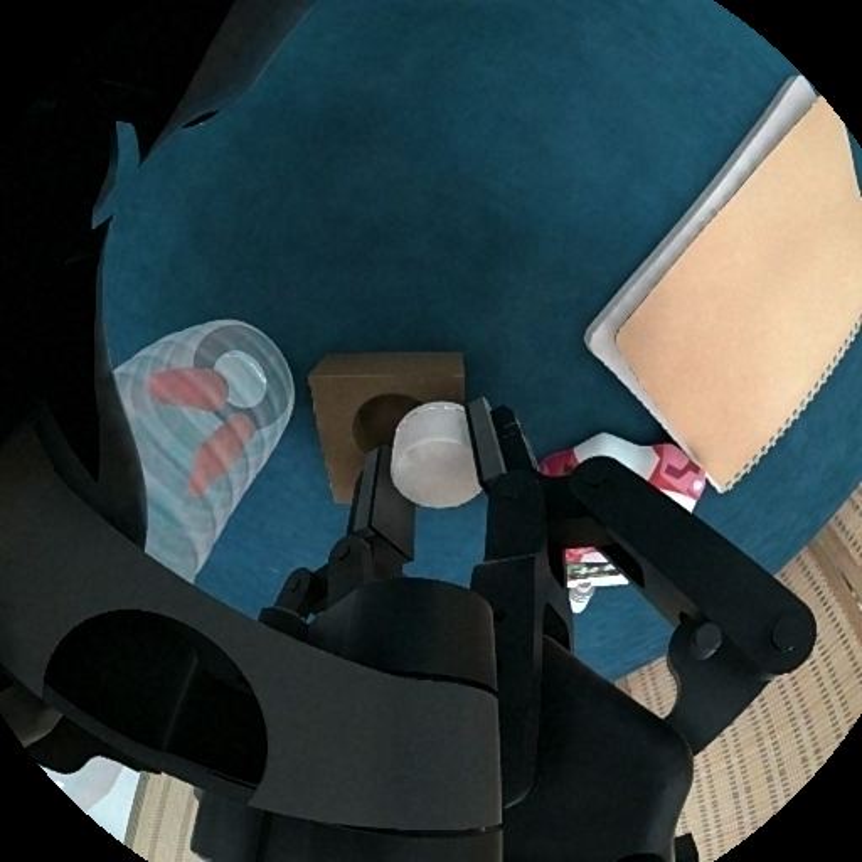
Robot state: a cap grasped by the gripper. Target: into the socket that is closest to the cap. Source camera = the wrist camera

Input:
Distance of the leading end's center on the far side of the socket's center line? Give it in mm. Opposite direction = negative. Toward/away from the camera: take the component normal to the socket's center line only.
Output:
-3.8
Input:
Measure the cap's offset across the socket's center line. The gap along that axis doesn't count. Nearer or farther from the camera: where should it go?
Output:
farther
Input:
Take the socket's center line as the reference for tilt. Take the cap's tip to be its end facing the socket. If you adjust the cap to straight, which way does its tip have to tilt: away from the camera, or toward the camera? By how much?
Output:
Away from the camera, 5 degrees
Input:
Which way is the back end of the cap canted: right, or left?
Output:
It's canted right.
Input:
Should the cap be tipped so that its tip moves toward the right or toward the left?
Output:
Its tip should move toward the right.
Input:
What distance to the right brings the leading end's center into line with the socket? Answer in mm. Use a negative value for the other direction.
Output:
-16.8
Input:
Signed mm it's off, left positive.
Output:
-16.8 mm
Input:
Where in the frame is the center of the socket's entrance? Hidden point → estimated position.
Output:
[394, 432]
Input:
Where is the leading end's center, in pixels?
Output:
[439, 438]
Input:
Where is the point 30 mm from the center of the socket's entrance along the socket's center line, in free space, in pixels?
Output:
[382, 483]
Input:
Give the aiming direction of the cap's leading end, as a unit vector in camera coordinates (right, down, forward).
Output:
[-0.01, -0.60, 0.80]
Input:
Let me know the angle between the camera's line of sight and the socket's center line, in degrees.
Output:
33
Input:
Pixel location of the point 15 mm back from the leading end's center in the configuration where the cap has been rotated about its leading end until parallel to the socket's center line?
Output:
[438, 463]
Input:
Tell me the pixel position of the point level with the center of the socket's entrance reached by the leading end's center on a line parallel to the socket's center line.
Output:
[439, 430]
